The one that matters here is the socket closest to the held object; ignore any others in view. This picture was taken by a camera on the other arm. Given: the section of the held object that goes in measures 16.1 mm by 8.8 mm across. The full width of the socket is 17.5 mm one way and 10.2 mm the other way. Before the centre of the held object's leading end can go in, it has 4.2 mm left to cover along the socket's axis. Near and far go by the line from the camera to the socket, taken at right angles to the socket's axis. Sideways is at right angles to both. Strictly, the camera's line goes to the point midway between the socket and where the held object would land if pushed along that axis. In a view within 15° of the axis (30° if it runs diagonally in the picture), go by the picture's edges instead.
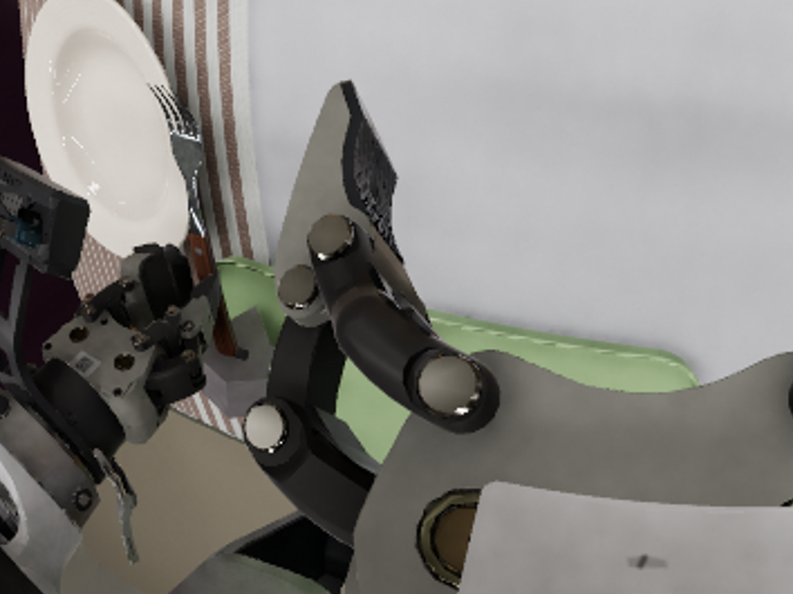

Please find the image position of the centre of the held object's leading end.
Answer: (229, 352)
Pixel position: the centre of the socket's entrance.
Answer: (237, 352)
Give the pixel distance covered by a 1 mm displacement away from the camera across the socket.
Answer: 1.0
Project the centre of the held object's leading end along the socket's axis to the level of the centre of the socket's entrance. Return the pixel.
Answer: (229, 356)
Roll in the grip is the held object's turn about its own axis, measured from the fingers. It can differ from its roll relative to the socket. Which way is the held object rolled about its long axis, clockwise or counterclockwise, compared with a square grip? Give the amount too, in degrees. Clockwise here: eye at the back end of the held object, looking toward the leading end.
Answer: Can't tell exactly from this view: probably between 6 degrees clockwise and 26 degrees counterclockwise. A closer look or another angle would help.
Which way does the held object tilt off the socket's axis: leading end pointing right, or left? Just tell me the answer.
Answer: Right
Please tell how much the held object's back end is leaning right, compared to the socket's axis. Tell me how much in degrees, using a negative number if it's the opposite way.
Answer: -11
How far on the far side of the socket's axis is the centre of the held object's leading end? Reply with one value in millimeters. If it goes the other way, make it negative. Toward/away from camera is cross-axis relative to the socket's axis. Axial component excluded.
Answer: -5
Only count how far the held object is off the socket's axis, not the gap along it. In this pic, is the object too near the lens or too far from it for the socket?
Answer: Too near
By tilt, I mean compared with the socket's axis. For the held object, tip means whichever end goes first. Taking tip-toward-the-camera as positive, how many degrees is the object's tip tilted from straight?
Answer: 8 degrees
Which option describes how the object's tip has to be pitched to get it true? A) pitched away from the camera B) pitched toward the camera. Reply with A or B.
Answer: A
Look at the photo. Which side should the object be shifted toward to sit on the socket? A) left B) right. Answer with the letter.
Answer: B
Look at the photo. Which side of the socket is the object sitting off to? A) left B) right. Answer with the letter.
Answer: A
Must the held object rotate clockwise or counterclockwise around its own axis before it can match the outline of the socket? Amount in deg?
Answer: Unclear from this view: somewhere between 12 degrees clockwise and 19 degrees counterclockwise. A closer look or another angle would help.
